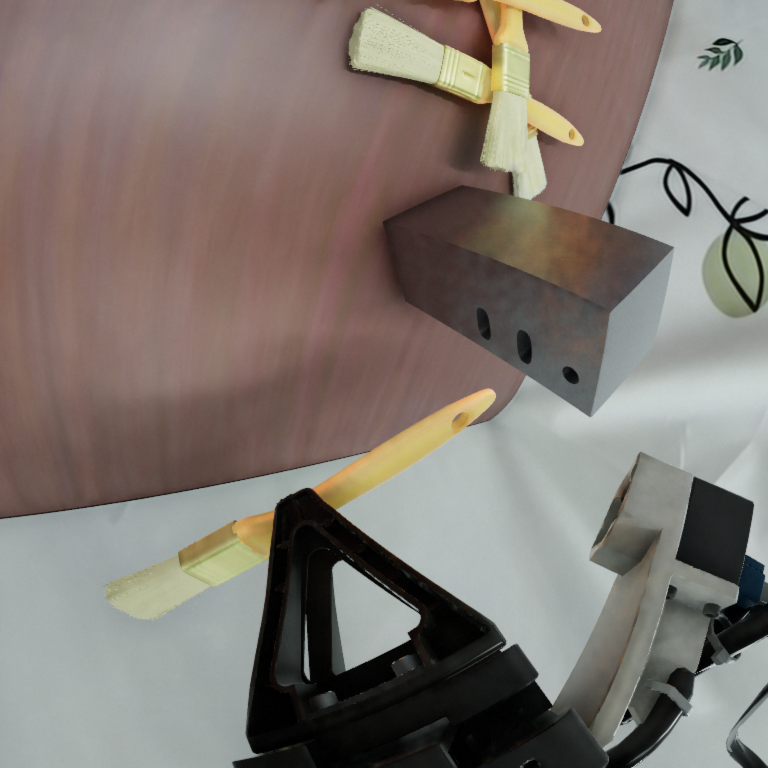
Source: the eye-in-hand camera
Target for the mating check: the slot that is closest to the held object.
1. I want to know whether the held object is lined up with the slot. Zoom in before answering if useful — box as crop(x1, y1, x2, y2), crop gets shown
crop(320, 310, 540, 530)
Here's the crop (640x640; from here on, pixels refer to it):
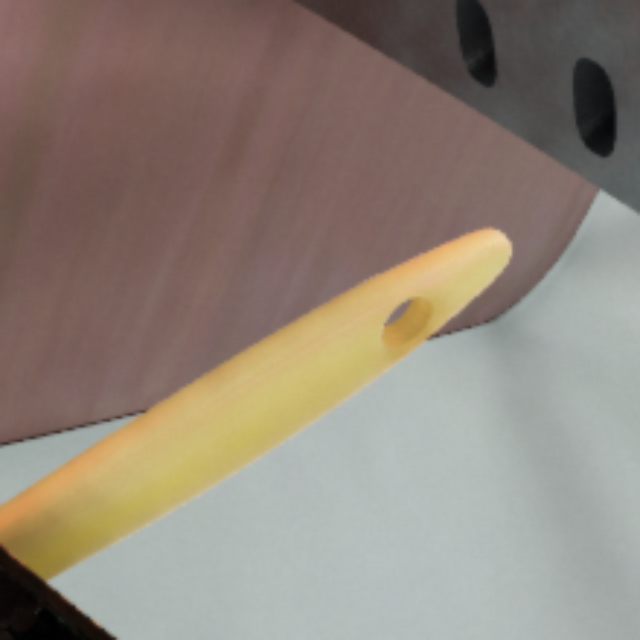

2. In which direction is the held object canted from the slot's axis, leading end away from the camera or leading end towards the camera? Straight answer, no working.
Towards

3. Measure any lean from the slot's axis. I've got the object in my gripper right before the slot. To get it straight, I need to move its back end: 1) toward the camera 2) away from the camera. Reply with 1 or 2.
1

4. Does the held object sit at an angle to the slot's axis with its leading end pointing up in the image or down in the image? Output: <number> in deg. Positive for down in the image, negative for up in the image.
5
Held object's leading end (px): [506, 240]
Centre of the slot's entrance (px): [594, 108]
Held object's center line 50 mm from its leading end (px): [172, 455]
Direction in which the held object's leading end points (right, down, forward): [0.85, -0.51, 0.14]
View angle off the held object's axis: 69°

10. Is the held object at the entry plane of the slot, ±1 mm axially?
No
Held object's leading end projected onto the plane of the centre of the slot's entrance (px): [620, 145]
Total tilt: 7°
